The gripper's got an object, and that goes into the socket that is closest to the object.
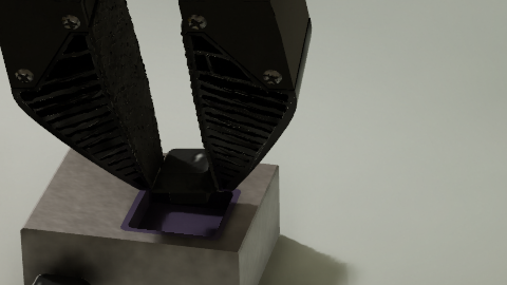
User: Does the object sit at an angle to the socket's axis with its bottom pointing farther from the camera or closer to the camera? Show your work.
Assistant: If it were straight, the object would be seen about 59° from end-on
It's seen about 62° from end-on
Its back end leans 62 - 59 = 3° farther from the camera, so its bottom points closer to the camera
Answer: closer

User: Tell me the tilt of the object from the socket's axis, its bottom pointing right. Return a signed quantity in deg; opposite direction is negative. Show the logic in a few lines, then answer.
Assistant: Bottom at [192, 194]
10 mm back along its center line: [188, 161]
If it were straight, that would be at [191, 161]
The difference has a component of 3.3 px left
At about 3.77 px/mm, that's 3.3 / 3.77 = 0.9 mm
Its back end leans asin(0.9 / 10) = 5° that way, so its bottom points right
Answer: 5

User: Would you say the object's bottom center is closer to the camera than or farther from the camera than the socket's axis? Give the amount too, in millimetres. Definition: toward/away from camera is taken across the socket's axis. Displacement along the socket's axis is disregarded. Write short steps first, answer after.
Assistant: Bottom at [192, 194], socket at [181, 209]
Gap along the axis ≈ 3.4 mm
Pushed straight in, it lands at [192, 205]
Its miss has a component of 4.0 px farther from the camera
Scale that way ≈ 1.93 px/mm
Offset = 4.0 / 1.93 = 2.1 mm
Answer: 2.1 mm farther

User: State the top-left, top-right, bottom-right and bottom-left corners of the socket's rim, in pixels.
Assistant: [150, 182], [234, 191], [213, 237], [126, 227]

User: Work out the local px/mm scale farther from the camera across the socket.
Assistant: 1.9

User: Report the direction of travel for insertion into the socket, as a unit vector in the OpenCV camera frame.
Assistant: [0.02, 0.86, 0.51]

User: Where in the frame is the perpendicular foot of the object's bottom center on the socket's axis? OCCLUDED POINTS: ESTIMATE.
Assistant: [181, 198]
